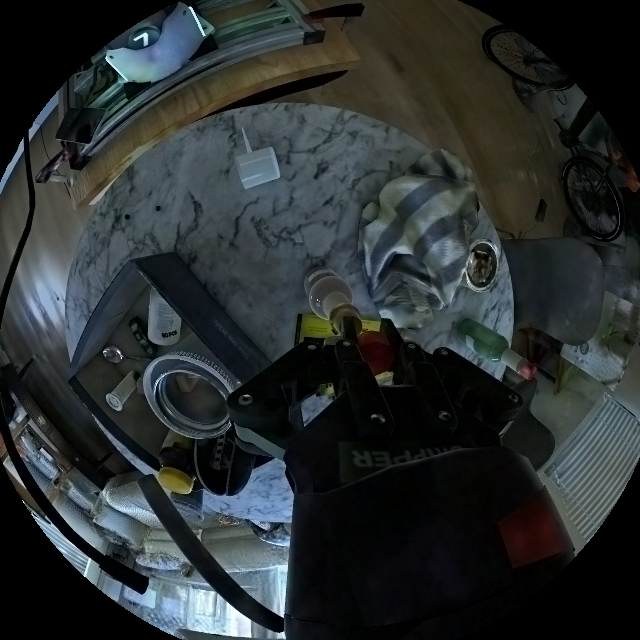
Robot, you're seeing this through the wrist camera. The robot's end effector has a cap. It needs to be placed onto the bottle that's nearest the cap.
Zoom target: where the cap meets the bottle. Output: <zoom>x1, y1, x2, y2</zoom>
<zoom>320, 300, 420, 400</zoom>
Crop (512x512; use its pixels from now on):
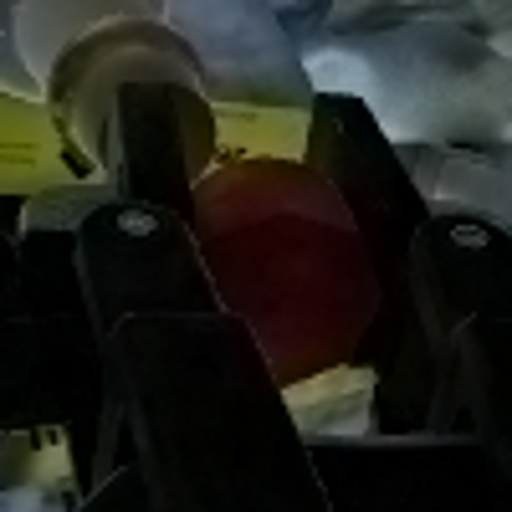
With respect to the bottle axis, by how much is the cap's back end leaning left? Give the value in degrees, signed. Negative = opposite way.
8
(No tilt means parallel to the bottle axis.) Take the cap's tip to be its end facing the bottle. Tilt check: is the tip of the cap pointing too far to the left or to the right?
right
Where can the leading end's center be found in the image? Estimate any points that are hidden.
(259, 243)
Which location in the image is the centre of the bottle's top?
(158, 141)
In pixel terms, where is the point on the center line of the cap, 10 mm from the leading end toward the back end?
(274, 284)
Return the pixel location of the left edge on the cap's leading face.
(164, 243)
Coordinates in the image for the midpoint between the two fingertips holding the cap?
(231, 147)
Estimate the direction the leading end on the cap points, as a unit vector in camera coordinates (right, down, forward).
[0.01, -0.38, 0.92]
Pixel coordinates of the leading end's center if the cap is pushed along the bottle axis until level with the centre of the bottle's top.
(188, 142)
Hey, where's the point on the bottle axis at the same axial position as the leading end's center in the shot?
(225, 242)
